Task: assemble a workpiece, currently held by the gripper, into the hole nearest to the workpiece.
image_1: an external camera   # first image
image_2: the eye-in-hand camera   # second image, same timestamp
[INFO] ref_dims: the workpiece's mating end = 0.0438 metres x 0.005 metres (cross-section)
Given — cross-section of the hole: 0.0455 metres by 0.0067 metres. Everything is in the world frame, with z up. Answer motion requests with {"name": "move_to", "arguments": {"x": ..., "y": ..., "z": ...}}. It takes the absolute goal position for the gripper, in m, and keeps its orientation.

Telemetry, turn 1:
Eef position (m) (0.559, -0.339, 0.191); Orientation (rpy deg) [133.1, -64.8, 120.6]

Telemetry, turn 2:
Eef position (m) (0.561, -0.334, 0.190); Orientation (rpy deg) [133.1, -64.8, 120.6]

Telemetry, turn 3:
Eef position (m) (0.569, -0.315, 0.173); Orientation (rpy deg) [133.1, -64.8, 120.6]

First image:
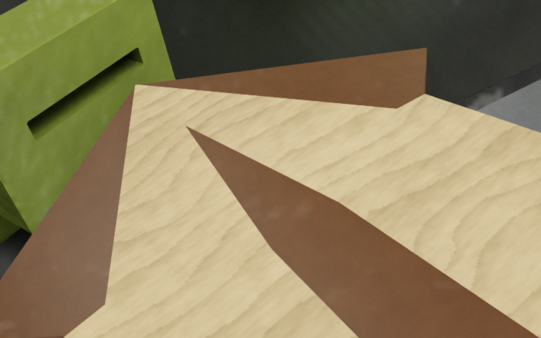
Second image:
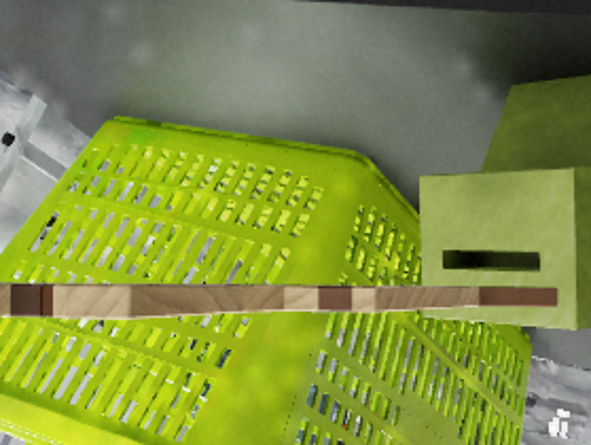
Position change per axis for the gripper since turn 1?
(0.010, 0.024, -0.018)
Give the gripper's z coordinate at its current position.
0.173
